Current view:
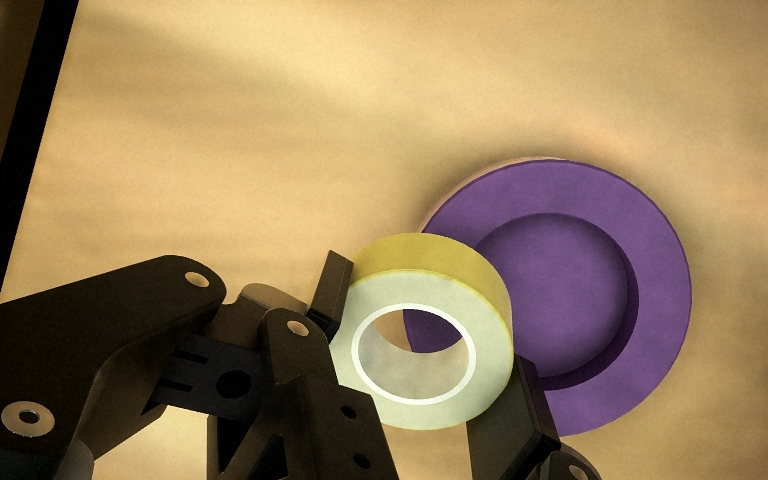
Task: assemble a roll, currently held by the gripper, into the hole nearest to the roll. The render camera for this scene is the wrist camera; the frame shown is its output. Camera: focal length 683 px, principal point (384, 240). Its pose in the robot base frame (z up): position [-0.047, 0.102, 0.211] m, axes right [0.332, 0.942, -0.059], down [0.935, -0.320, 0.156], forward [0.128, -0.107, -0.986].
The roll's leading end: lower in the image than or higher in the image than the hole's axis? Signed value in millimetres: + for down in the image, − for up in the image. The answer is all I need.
-2.7
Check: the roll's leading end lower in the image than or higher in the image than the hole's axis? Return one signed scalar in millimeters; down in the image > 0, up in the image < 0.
-2.7
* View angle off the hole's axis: 17°
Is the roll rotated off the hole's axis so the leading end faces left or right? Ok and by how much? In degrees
5° right
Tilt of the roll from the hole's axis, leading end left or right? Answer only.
Right
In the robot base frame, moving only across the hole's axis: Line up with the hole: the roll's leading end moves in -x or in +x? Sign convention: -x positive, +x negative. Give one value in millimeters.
-14.1
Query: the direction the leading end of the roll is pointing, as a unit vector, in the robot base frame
[-0.27, 0.18, -0.94]
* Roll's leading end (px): (420, 311)
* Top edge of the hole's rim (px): (549, 212)
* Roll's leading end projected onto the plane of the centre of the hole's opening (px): (420, 292)
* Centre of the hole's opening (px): (545, 303)
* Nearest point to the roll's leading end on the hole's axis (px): (560, 324)
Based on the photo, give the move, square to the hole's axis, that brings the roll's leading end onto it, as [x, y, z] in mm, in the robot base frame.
[14.1, 31.9, 0.0]
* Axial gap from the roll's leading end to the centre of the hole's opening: 20.9 mm
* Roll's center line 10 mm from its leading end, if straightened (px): (419, 322)
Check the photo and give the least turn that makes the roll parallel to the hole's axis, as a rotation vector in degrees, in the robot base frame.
[-11, -16, 0]
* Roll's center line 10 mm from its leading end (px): (416, 335)
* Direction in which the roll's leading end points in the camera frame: [0.14, -0.46, 0.88]
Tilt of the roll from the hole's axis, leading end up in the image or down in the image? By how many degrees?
19° up
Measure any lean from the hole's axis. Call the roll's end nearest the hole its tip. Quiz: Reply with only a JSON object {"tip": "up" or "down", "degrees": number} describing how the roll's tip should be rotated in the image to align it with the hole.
{"tip": "down", "degrees": 19}
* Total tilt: 19°
